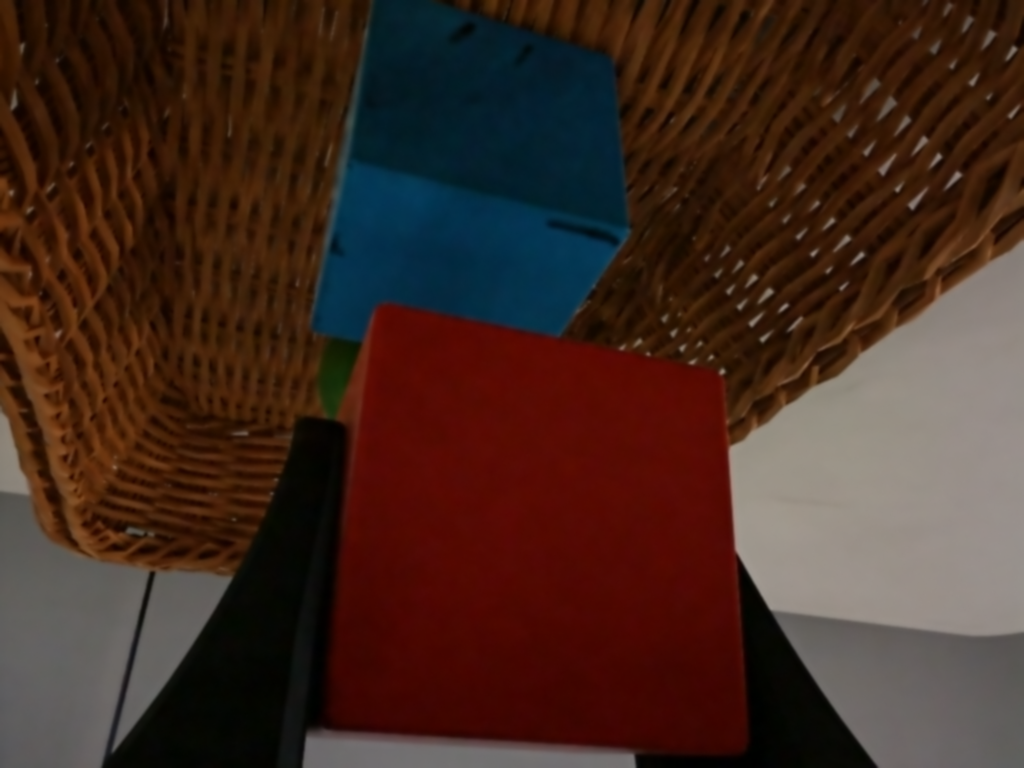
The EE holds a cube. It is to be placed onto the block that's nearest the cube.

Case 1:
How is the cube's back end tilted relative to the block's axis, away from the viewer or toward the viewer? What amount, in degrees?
7° away
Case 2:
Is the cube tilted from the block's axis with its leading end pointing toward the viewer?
yes
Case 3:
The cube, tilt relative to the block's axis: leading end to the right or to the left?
right
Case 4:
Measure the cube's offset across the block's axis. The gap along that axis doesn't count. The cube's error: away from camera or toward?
Toward the camera.
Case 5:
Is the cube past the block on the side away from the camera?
No
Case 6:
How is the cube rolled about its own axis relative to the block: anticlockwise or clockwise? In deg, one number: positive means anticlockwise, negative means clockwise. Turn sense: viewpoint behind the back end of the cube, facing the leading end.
1
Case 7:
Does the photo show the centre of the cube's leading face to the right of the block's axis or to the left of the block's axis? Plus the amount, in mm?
9 mm right
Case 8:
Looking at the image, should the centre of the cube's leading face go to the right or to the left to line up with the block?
left
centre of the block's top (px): [456, 289]
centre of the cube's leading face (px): [505, 403]
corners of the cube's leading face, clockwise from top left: [377, 295], [727, 367], [587, 472], [329, 432]
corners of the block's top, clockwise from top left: [346, 162], [634, 233], [534, 378], [307, 335]
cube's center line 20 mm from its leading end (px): [498, 528]
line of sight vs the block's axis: 52°
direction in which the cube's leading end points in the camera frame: [0.05, -0.90, 0.42]
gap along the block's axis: 33 mm
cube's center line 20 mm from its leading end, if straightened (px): [503, 522]
